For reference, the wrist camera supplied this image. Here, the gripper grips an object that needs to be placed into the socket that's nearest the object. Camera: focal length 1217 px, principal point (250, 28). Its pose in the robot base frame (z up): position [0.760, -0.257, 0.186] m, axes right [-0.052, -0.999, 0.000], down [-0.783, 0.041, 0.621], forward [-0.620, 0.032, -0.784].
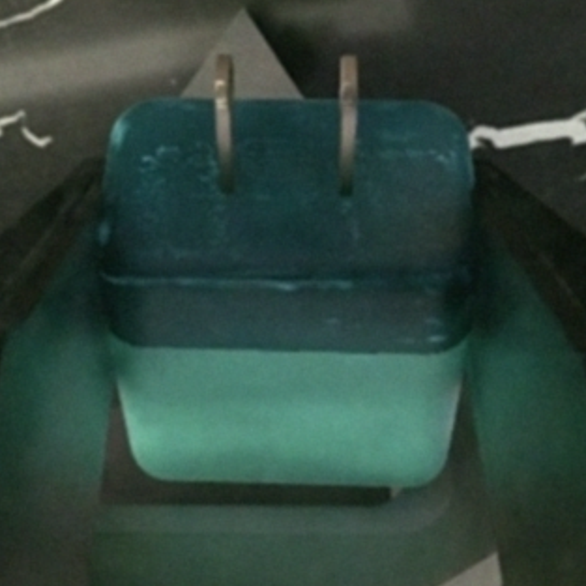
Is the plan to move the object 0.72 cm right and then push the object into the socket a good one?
Not yet. That move goes the wrong way. Tilt the object's tail end 3° away from the camera, pivoting on its leading end. Twist it 2° counterclockwise, as seen from its tail end. Shift the object 0.72 cm left. Then push it straight in.
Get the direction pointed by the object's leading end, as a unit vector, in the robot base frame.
[-1.00, 0.02, -0.05]
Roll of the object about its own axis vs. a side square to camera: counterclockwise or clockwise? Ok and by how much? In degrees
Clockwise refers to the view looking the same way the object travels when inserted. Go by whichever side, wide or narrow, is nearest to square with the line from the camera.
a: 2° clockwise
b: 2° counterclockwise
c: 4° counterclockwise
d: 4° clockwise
a
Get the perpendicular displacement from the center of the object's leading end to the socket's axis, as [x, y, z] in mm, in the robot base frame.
[0.4, 7.2, -1.7]
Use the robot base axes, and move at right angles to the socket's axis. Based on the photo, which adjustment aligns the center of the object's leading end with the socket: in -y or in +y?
+y
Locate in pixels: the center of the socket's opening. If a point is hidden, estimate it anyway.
(236, 399)
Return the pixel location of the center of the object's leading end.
(289, 403)
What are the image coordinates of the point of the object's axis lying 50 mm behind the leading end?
(286, 144)
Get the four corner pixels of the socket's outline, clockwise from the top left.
(81, 306), (394, 308), (415, 506), (52, 504)
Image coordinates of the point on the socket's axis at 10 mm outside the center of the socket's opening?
(235, 353)
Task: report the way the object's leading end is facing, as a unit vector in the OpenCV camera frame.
[0.03, 0.75, 0.66]
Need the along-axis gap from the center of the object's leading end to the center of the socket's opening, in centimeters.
0.15 cm
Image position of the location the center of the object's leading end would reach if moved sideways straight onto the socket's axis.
(235, 392)
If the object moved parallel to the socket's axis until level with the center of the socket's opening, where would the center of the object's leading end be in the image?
(289, 409)
